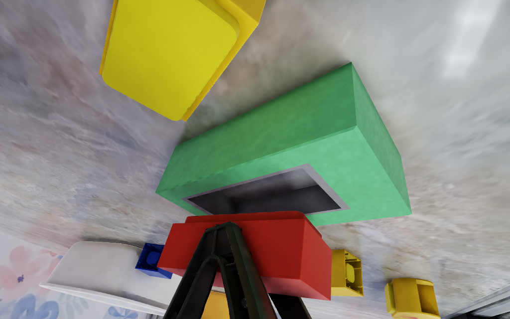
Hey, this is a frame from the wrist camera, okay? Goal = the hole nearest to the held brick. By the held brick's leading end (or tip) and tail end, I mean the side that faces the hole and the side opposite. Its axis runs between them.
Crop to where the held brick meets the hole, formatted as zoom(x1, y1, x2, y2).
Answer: zoom(130, 40, 400, 310)
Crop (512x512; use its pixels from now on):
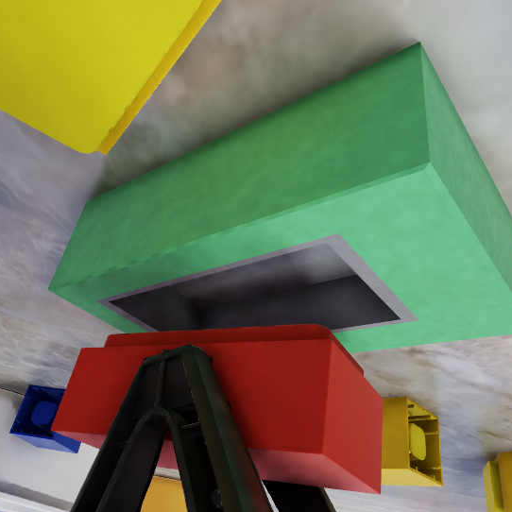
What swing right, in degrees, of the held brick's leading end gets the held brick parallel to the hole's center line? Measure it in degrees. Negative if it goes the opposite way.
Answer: -1
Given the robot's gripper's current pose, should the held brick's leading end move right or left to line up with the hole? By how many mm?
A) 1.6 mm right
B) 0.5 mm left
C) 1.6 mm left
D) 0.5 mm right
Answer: A
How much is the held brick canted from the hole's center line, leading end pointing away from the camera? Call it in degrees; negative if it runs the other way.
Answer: -1
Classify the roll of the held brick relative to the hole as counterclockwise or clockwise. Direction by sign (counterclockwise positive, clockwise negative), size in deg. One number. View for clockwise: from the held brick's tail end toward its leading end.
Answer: -9
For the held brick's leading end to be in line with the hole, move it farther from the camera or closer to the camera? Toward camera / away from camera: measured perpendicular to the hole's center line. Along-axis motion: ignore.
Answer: Closer
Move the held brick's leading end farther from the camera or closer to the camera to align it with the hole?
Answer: Closer
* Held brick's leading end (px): (228, 352)
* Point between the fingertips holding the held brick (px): (214, 393)
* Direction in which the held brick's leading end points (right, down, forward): [0.18, -0.81, 0.56]
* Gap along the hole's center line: 9.7 mm
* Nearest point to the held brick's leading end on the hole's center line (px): (236, 347)
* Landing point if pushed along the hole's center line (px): (235, 315)
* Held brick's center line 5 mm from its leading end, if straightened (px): (224, 373)
